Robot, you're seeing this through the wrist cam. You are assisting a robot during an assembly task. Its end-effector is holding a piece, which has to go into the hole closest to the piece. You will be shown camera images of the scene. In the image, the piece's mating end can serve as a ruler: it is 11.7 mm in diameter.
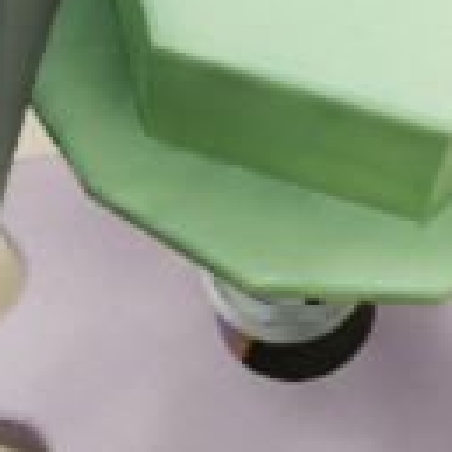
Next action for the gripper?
Swing the piece's back end 10 deg left and 6 deg away from the camera, pivoting on its leading end. Shift the piece 1 mm right. Then push it straight in.

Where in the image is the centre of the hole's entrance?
(294, 303)

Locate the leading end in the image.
(275, 270)

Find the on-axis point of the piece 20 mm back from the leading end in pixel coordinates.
(296, 165)

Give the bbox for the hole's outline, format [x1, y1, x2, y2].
[215, 228, 374, 380]

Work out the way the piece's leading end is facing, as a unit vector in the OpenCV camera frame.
[0.01, 0.46, 0.89]

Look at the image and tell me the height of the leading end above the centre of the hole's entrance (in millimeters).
8

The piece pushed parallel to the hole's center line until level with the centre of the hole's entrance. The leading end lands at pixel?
(289, 309)

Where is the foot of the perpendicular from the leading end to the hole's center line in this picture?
(280, 264)
